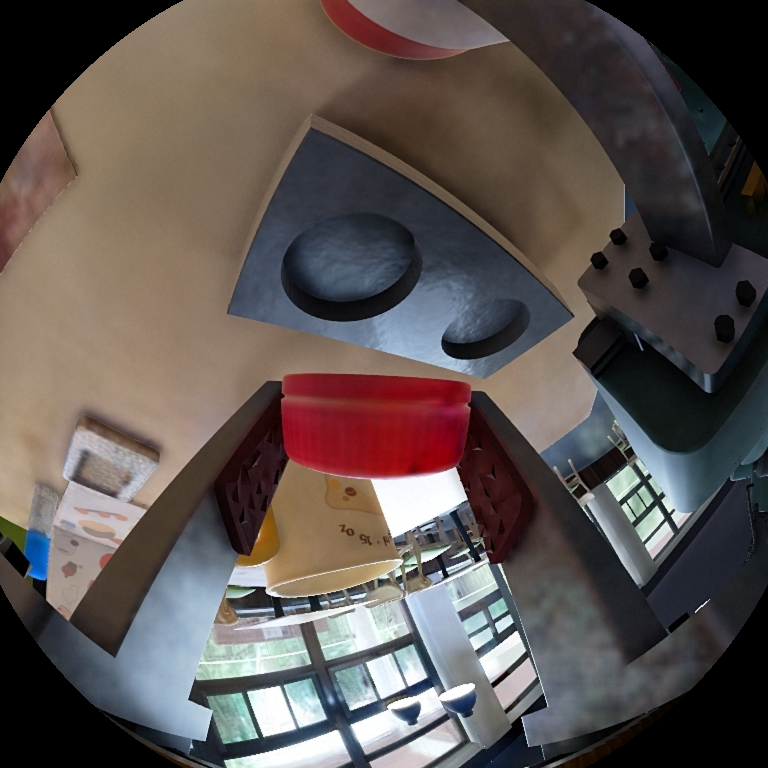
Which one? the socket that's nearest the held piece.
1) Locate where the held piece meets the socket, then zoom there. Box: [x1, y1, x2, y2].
[230, 160, 600, 530]
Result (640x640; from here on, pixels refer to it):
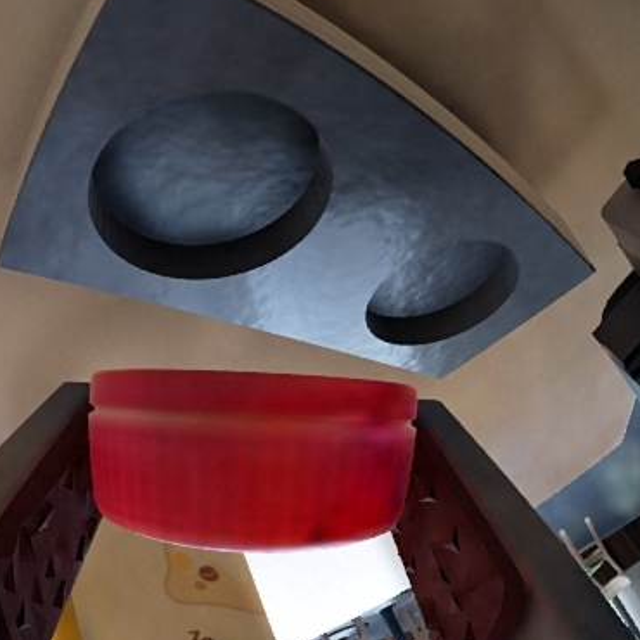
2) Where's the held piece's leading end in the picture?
(254, 381)
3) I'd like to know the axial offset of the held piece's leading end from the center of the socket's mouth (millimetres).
38.9 mm
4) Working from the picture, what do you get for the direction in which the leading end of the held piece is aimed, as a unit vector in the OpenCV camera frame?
[0.05, -1.00, 0.03]
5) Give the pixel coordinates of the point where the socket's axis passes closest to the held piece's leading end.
(249, 390)
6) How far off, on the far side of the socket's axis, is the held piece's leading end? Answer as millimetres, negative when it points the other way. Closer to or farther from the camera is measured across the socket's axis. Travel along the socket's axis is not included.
-2.1
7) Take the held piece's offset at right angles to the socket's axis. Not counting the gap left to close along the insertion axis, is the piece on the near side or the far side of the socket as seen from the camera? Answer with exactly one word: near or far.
near
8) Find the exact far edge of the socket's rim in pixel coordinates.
(228, 276)
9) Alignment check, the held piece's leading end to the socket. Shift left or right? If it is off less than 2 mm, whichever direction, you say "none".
none
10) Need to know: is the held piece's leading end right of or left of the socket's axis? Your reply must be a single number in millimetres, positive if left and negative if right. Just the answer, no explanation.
-0.9
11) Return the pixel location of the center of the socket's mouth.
(212, 198)
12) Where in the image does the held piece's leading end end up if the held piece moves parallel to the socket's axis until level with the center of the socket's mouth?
(215, 188)
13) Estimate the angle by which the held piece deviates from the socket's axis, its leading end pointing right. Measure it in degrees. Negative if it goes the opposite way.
14
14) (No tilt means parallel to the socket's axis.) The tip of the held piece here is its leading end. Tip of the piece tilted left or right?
Right
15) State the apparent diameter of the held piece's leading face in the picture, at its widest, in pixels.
326 px
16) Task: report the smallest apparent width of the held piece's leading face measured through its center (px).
15 px
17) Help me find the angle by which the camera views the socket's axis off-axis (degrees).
40°
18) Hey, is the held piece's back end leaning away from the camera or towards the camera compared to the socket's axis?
Away
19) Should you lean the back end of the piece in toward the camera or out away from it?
toward
